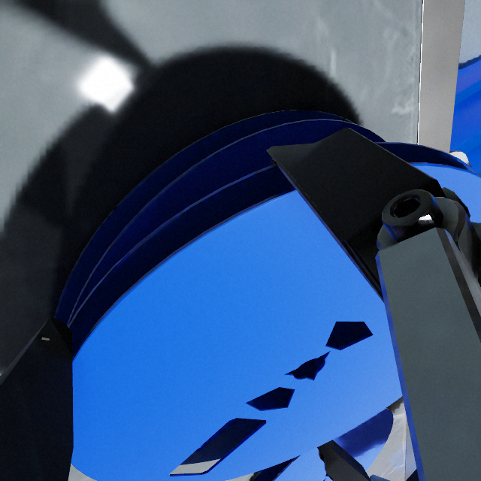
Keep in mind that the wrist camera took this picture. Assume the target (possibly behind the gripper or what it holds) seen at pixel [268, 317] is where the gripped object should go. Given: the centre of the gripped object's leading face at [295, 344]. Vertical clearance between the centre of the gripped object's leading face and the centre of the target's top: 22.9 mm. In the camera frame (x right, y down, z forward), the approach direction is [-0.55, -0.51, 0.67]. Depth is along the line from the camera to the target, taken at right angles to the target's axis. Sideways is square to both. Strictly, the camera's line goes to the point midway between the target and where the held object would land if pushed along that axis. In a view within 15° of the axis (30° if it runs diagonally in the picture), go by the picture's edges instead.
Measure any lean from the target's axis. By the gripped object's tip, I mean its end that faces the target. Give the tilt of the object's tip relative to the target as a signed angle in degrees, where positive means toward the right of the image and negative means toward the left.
+13.3°
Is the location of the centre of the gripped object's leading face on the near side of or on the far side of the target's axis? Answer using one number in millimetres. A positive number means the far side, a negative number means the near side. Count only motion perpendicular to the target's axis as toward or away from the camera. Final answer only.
-8.4
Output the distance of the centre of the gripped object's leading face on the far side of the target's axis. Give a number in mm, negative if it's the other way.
-8.4
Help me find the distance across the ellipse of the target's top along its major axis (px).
428
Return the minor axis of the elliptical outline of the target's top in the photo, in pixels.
244
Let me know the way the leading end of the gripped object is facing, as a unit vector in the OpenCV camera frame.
[-0.36, -0.64, 0.68]
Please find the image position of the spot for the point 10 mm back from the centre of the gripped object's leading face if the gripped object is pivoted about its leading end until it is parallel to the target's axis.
[312, 361]
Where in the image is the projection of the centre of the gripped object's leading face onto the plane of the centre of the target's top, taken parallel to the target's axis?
[262, 308]
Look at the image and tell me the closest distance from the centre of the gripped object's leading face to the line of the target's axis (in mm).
8.4
